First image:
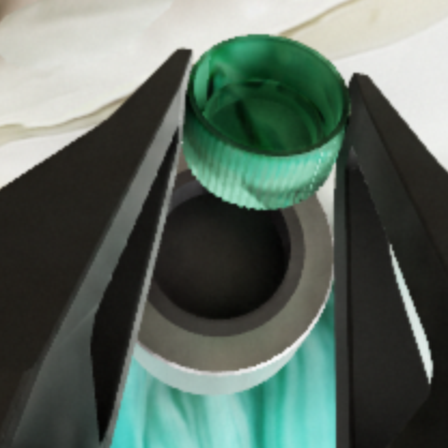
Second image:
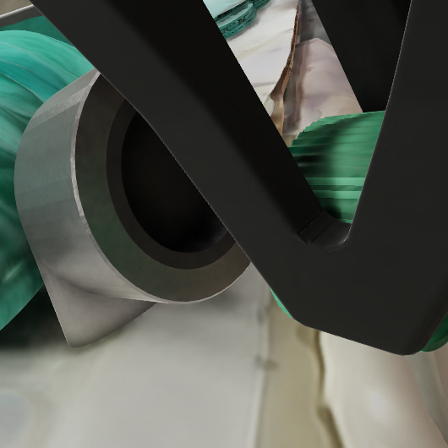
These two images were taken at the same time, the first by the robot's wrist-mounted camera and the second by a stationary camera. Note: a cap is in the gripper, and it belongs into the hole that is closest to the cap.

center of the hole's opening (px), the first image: (219, 242)
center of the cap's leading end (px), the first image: (258, 144)
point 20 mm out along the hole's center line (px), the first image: (224, 208)
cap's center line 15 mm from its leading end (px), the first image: (268, 96)
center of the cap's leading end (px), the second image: (320, 222)
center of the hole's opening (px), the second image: (187, 172)
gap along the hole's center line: 28.3 mm
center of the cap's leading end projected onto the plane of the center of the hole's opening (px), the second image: (191, 232)
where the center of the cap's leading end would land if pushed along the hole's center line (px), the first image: (246, 199)
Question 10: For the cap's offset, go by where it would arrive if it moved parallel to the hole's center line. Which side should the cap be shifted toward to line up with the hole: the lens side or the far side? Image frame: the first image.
the lens side
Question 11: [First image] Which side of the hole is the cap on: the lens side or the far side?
the far side
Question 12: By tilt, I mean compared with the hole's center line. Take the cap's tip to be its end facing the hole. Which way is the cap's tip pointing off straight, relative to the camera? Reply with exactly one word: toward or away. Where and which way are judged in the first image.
toward
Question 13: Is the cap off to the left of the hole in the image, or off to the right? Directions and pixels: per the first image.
It's off to the right.
